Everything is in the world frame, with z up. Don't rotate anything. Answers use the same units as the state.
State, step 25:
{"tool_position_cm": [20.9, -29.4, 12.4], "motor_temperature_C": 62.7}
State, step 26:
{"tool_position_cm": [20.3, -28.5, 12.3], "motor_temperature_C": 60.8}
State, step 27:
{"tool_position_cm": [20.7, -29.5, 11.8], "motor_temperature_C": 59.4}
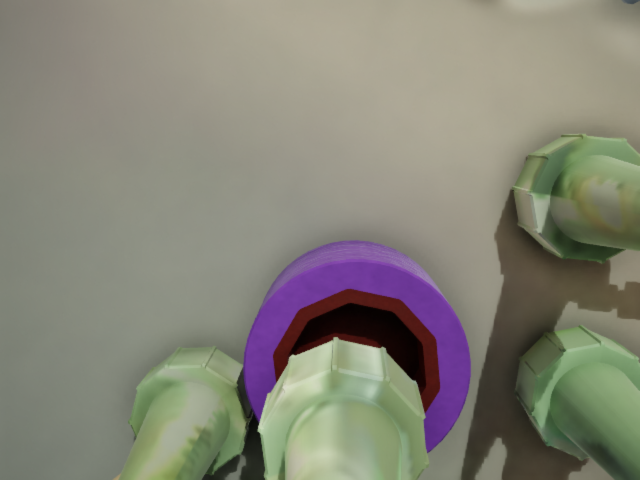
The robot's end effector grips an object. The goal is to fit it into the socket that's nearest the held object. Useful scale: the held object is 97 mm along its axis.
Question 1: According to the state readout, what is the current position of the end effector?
[20.7, -29.5, 11.8]

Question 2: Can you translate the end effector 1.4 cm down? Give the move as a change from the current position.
[0.0, 0.0, -1.4]

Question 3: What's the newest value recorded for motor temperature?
59.4 C
